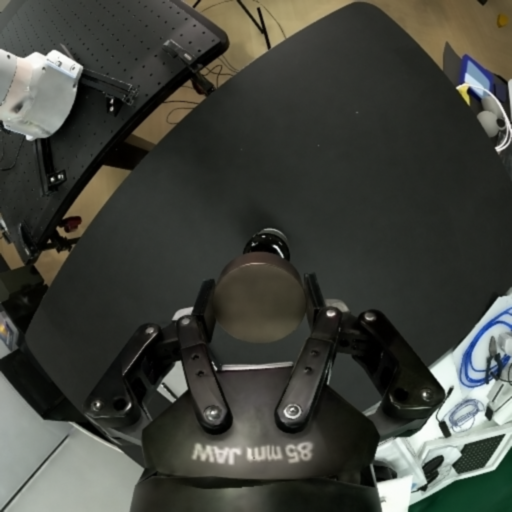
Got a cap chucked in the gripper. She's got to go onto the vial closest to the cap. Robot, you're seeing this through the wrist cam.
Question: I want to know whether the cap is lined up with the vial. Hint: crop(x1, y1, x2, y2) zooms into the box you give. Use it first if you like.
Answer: crop(160, 210, 320, 370)
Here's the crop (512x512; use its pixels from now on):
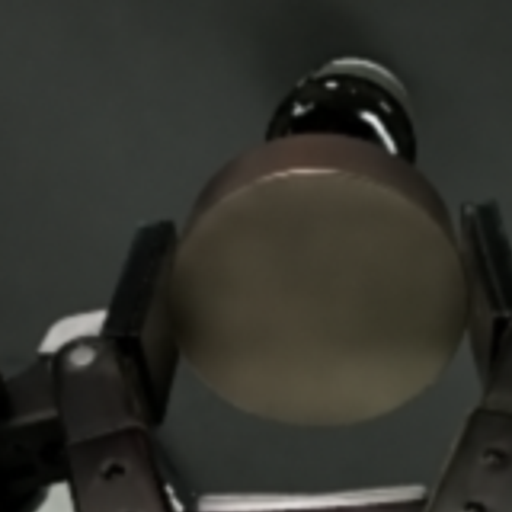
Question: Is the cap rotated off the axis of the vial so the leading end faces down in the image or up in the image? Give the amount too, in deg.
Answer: Up, 11.0°
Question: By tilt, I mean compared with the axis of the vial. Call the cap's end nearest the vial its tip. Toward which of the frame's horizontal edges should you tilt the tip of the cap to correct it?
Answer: Toward the bottom edge
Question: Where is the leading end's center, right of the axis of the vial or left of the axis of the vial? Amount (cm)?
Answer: Right, 0.95 cm
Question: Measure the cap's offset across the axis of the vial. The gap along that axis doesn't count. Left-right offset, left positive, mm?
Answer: -9.5 mm
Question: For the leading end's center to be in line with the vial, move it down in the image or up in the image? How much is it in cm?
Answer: Down, 1.39 cm
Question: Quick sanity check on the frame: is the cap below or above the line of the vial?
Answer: Above
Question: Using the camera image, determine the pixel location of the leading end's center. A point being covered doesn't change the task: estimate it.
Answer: (319, 262)
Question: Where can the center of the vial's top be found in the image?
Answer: (334, 164)
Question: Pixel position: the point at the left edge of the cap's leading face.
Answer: (182, 261)
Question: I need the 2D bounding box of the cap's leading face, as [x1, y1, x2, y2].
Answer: [182, 133, 457, 372]
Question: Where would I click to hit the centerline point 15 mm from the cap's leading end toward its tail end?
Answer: (317, 303)
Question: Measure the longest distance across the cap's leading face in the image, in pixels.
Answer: 275 px
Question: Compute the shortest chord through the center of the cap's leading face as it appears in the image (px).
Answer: 238 px
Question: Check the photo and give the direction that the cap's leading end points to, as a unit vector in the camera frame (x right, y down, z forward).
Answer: [0.03, -0.37, 0.93]
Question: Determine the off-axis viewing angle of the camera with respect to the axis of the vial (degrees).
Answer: 12.7°
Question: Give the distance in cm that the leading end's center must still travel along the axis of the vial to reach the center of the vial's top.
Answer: Can't tell exactly from nearly end-on: roughly 15.30 to 18.60 cm. A look from the side would settle it.
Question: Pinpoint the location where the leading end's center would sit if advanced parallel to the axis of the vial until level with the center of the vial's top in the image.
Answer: (359, 129)
